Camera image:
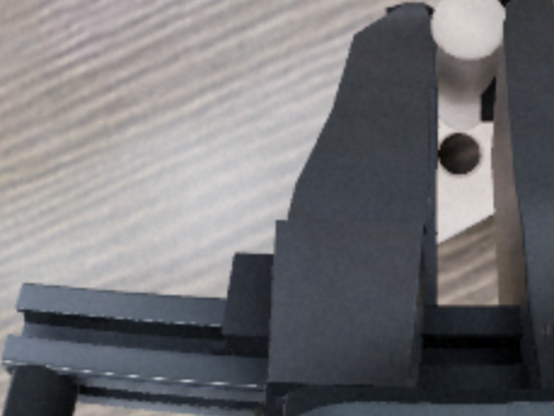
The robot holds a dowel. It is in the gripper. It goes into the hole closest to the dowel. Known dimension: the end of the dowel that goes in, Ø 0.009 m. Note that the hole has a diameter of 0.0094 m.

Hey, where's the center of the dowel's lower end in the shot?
[462, 105]
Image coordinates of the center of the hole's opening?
[459, 154]
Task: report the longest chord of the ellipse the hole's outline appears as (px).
47 px
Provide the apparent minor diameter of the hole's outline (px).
47 px
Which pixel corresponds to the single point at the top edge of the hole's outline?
[459, 130]
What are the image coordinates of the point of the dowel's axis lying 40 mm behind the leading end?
[465, 40]
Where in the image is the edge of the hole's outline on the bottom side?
[459, 178]
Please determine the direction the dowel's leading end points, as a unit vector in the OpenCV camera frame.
[0.05, 0.27, 0.96]
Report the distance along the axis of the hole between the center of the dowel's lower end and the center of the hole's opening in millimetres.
Hard to tell from nearly end-on: roughly 28 to 48 mm. A side view would settle it.
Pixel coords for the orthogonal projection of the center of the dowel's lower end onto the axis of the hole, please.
[461, 156]
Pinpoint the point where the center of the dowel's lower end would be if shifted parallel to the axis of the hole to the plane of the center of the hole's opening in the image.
[460, 113]
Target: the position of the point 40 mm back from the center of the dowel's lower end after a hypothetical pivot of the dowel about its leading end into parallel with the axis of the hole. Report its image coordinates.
[465, 90]
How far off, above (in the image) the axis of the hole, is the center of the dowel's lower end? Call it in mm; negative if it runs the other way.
9
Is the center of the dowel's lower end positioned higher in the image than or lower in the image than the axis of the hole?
higher
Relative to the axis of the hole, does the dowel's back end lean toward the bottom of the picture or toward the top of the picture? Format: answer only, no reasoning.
up
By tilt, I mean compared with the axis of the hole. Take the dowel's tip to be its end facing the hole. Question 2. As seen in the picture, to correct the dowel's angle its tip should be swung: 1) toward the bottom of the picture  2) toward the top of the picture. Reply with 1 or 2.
2
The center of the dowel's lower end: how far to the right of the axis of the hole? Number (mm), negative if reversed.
0
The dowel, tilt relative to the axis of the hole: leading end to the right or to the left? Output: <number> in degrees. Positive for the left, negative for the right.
0.1
